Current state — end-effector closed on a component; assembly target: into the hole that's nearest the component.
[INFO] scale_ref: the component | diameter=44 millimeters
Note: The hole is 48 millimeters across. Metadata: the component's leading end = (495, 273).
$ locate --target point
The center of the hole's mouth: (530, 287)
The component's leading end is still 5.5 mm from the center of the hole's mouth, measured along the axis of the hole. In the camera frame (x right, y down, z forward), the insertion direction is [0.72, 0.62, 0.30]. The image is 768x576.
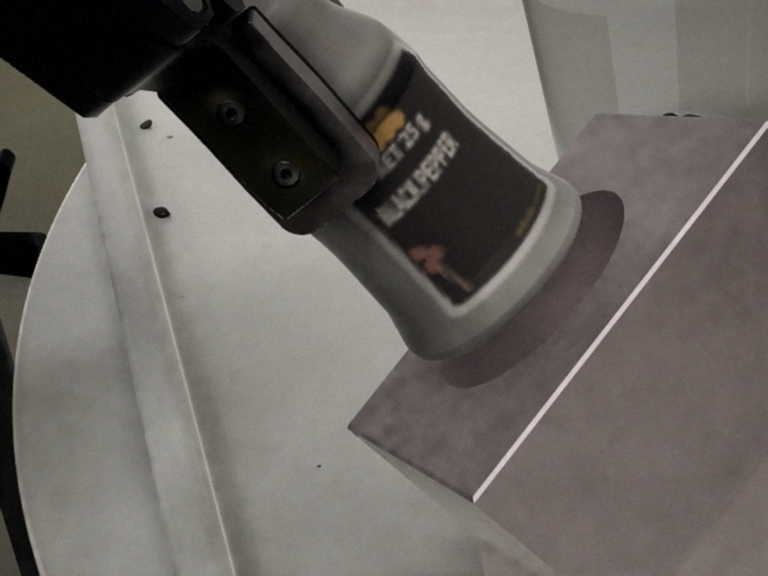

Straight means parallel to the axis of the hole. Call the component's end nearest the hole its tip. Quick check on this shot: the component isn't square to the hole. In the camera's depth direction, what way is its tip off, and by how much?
Away from the camera, 3°

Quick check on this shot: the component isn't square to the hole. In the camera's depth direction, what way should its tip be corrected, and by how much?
Toward the camera, 3°

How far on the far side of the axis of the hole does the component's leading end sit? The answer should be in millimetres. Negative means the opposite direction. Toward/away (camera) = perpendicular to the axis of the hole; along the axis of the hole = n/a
4

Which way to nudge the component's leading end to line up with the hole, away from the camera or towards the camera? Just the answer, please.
towards

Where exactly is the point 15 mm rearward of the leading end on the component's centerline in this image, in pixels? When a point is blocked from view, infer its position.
(443, 222)

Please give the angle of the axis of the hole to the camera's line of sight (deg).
69

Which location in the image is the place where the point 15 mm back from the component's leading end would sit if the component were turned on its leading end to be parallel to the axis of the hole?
(440, 223)

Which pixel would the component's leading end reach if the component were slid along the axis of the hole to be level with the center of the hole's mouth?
(516, 291)

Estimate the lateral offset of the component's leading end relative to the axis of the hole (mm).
5
